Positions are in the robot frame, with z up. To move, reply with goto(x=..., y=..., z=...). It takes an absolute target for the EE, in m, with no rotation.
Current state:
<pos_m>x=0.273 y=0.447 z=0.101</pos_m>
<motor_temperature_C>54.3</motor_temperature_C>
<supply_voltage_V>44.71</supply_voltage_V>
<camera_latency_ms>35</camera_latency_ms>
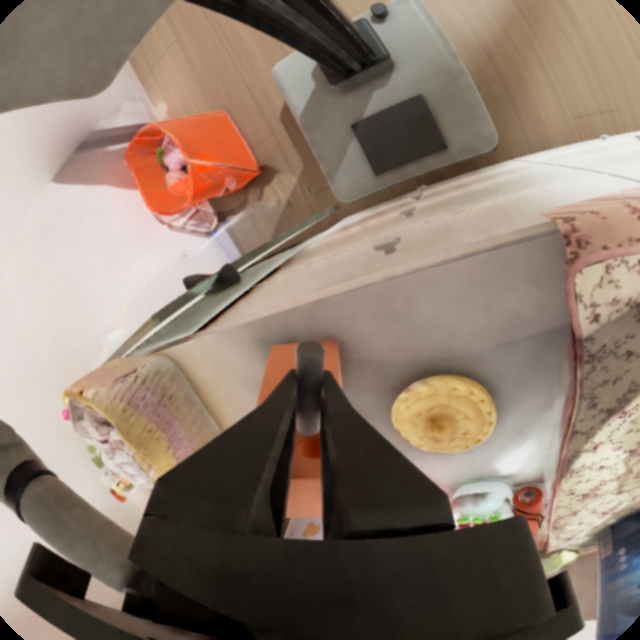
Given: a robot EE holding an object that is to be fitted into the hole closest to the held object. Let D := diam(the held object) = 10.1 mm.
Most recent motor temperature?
54.3 C
